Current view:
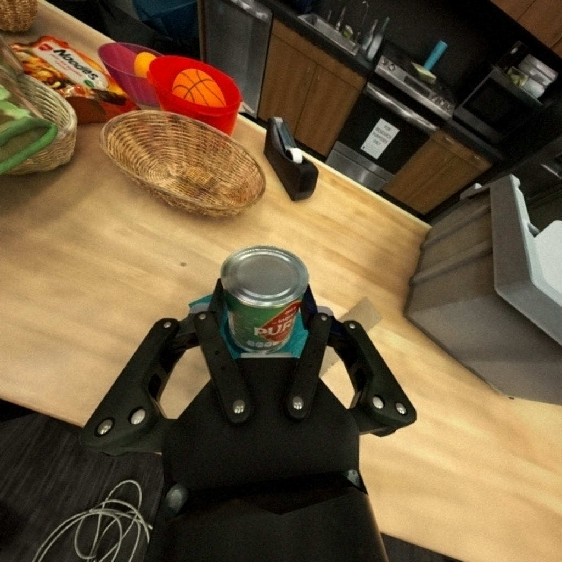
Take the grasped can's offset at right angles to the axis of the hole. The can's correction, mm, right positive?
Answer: -3.6 mm
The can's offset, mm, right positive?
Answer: 3.6 mm
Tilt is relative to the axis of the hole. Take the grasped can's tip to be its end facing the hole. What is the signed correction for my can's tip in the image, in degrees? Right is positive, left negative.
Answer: -9.0°
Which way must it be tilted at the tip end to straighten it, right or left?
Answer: left
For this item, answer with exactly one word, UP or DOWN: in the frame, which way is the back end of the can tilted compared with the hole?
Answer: UP
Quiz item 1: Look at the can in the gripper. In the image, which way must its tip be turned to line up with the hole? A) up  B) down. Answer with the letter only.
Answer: A
